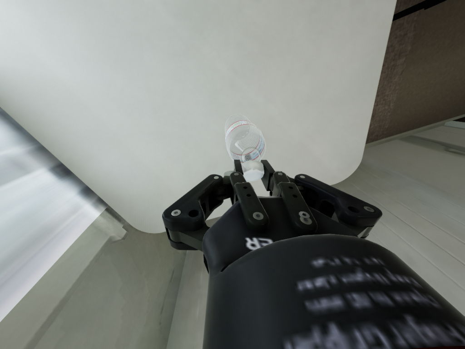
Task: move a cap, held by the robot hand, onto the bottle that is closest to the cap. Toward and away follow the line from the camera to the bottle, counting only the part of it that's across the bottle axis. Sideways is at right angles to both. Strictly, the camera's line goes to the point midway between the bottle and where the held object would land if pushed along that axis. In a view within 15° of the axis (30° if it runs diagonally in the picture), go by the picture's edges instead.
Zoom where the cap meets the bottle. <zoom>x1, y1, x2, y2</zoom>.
<zoom>200, 130, 300, 230</zoom>
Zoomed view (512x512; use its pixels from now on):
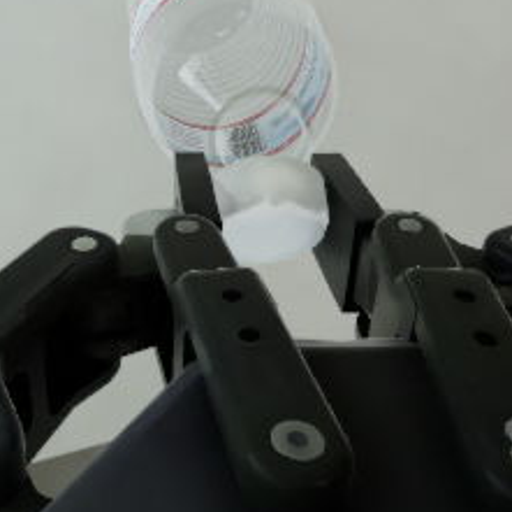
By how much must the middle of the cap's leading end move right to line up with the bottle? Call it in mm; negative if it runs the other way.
5
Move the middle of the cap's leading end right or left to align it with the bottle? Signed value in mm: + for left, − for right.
-5
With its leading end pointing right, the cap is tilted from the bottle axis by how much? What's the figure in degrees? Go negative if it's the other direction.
12
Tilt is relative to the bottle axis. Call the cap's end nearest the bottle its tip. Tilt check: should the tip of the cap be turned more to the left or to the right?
left
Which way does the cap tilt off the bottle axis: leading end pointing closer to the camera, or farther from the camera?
Closer
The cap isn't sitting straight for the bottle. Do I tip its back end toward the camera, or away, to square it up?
Toward
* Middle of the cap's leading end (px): (261,192)
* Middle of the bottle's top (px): (267,153)
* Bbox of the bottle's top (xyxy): [223, 111, 311, 193]
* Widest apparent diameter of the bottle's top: 92 px
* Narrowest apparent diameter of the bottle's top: 79 px
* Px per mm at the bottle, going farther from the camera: 3.5
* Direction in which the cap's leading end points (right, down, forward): [-0.04, -0.84, 0.53]
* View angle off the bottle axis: 28°
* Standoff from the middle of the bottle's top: 17 mm
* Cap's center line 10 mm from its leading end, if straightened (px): (270,214)
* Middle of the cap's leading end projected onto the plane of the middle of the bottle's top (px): (248,160)
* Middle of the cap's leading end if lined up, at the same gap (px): (282,186)
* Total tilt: 26°
